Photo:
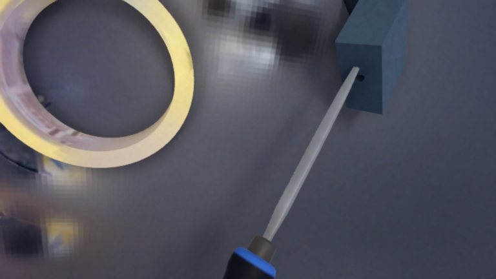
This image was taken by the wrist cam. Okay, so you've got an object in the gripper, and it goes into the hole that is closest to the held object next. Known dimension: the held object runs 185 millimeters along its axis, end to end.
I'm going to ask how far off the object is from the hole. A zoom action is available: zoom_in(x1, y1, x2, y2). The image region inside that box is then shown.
zoom_in(310, 20, 410, 120)
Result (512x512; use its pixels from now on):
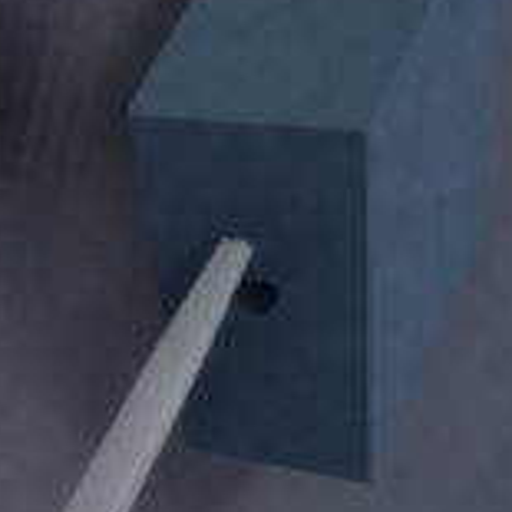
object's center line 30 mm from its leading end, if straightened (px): [109, 487]
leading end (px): [234, 249]
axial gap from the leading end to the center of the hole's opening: 5 mm
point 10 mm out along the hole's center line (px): [218, 368]

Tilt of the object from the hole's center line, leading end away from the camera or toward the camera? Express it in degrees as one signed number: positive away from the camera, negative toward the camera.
0

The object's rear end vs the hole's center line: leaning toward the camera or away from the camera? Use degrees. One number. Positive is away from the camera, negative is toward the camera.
0
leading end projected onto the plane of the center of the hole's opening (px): [253, 213]
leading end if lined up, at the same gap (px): [237, 331]

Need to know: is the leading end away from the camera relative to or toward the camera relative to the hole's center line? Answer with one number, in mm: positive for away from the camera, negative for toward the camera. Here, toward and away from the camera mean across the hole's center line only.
-11

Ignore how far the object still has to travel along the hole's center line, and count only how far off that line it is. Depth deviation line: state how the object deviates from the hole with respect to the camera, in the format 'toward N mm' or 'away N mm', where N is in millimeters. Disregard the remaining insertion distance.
toward 11 mm
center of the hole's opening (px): [254, 297]
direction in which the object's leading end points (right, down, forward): [0.50, -0.80, 0.32]
